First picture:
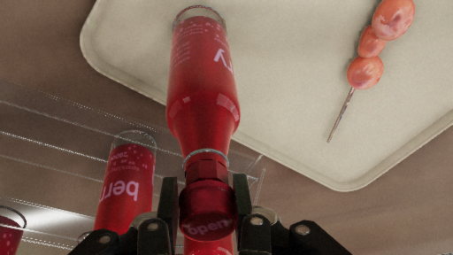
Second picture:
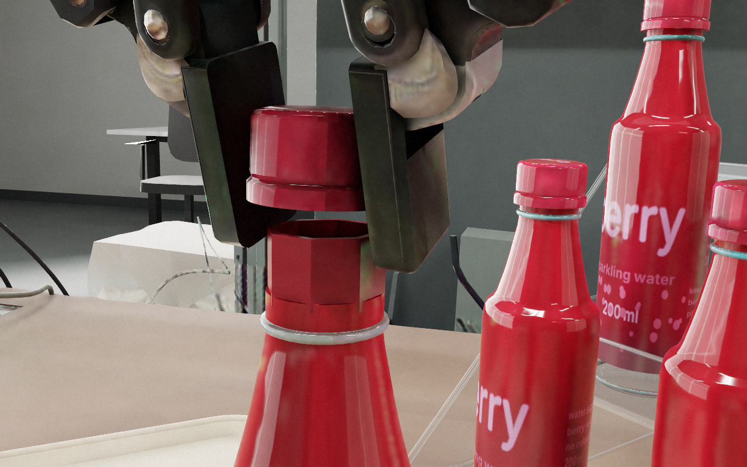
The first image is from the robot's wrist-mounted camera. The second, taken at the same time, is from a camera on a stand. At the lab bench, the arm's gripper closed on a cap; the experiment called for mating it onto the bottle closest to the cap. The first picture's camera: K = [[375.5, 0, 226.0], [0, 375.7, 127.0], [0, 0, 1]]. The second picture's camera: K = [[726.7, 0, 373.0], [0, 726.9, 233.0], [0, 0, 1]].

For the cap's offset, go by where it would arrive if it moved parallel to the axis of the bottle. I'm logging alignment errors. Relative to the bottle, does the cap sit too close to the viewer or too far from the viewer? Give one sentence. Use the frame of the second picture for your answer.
It sits too close to the viewer.
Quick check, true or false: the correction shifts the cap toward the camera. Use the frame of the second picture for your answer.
False
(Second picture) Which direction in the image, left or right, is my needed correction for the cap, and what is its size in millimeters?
Right, 1 mm
